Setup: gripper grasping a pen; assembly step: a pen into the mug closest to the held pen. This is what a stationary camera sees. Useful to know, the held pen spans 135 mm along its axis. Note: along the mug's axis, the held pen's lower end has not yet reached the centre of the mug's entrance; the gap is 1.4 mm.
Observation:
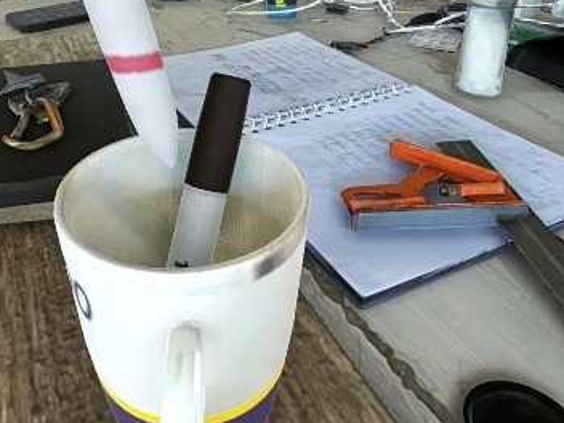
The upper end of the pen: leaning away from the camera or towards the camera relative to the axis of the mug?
Towards
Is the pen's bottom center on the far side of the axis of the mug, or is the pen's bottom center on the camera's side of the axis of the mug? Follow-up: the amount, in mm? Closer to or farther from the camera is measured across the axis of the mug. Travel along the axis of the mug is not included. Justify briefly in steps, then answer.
Bottom at (171, 167), mug at (181, 189)
Gap along the axis ≈ 1.4 mm
Pushed straight in, it lands at (172, 170)
Its miss has a component of 19.0 px away from the camera
Scale that way ≈ 1.53 px/mm
Offset = 19.0 / 1.53 = 12.4 mm
So: Far side, 12.4 mm
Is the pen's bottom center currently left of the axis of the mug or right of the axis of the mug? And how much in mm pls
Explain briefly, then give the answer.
Bottom at (171, 167), mug at (181, 189)
Gap along the axis ≈ 1.4 mm
Pushed straight in, it lands at (172, 170)
Its miss has a component of 8.4 px left
Scale that way ≈ 2.88 px/mm
Offset = 8.4 / 2.88 = 2.9 mm
So: Left, 2.9 mm
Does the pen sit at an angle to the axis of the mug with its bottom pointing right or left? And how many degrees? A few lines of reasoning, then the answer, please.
Bottom at (171, 167)
50 mm back along its center line: (131, 51)
If it were straight, that would be at (165, 32)
The difference has a component of 33.8 px left
At about 3.19 px/mm, that's 33.8 / 3.19 = 10.6 mm
Its upper end leans asin(10.6 / 50) = 12° that way, so its bottom points right
So: Right, 12°
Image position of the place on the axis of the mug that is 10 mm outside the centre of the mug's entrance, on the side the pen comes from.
(180, 163)
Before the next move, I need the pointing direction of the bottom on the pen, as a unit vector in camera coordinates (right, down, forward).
[0.23, 0.78, 0.58]
